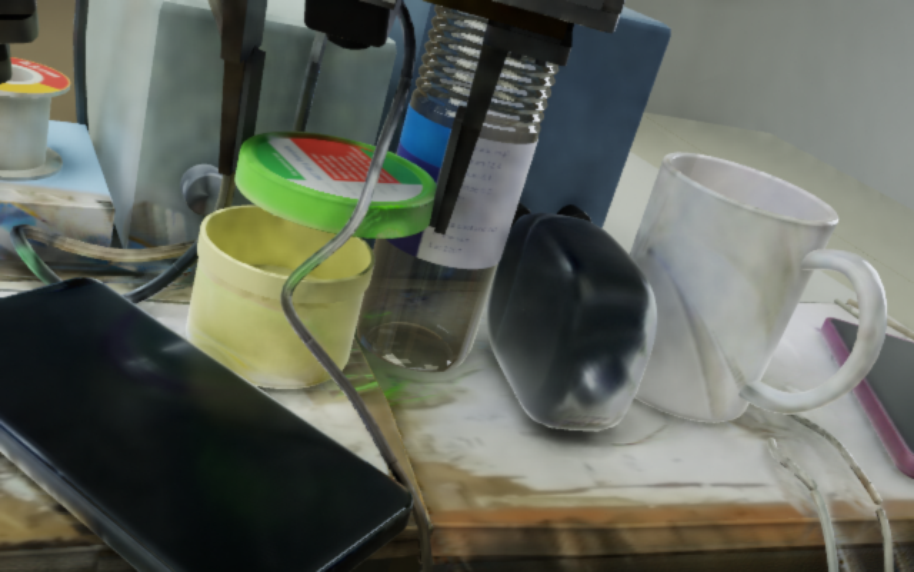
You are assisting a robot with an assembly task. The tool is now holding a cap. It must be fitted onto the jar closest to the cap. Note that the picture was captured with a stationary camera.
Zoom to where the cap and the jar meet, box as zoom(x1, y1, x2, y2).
zoom(90, 40, 470, 420)
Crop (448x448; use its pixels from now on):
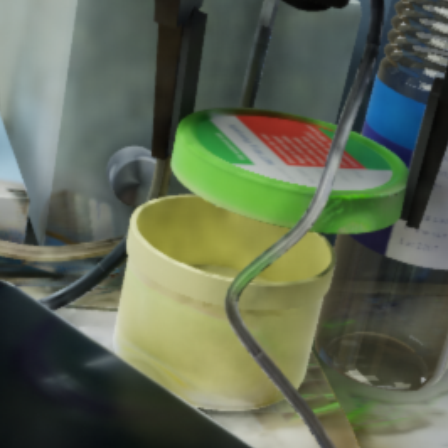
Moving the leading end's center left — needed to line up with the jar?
Yes
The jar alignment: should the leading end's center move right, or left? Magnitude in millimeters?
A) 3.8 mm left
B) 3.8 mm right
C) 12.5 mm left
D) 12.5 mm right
C
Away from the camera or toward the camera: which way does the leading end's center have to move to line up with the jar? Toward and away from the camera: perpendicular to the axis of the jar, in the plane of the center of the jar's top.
Away
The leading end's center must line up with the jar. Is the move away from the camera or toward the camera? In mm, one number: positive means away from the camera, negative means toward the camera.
+5.1
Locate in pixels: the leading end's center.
[289, 184]
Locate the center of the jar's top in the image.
[236, 236]
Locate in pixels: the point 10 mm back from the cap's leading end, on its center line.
[295, 153]
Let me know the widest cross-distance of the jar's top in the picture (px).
209 px
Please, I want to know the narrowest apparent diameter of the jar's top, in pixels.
81 px
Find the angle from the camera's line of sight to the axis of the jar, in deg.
67.0 deg
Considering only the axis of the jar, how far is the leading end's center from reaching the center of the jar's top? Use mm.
22.9 mm
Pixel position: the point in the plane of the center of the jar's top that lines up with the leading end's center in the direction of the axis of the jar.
[274, 251]
